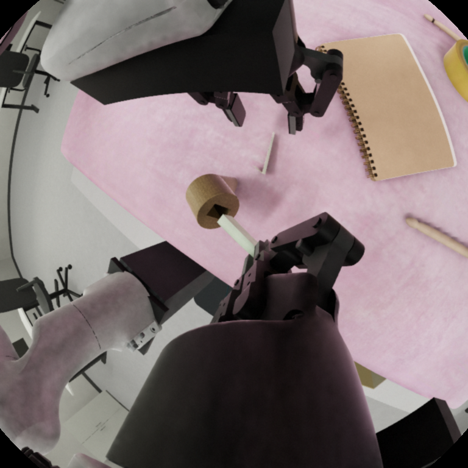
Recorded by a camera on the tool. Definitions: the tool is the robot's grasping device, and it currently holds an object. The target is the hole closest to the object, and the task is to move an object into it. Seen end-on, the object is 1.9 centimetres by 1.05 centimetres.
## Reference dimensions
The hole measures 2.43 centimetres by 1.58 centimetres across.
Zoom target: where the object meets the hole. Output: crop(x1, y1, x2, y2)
crop(160, 170, 260, 270)
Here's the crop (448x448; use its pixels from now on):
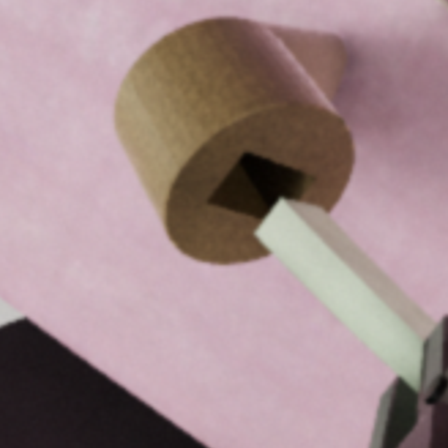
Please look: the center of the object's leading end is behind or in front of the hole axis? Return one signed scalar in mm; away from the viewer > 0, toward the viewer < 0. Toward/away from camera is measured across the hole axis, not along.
-6.7
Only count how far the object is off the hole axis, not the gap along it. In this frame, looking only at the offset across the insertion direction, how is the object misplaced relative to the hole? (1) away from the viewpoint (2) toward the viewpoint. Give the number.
2
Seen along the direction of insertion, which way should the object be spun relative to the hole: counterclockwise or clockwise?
It should be spun counterclockwise.
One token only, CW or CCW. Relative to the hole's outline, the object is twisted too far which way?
CW
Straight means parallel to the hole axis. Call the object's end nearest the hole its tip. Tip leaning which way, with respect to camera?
Toward the camera.
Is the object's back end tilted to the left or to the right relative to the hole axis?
right
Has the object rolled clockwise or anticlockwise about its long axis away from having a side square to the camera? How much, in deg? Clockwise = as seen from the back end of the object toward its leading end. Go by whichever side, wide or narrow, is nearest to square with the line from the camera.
anticlockwise, 14°
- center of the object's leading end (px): [288, 220]
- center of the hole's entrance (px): [263, 189]
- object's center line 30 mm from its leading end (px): [385, 310]
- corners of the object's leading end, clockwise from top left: [281, 197], [321, 207], [295, 240], [254, 234]
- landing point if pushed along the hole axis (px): [256, 171]
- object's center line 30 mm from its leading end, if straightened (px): [353, 319]
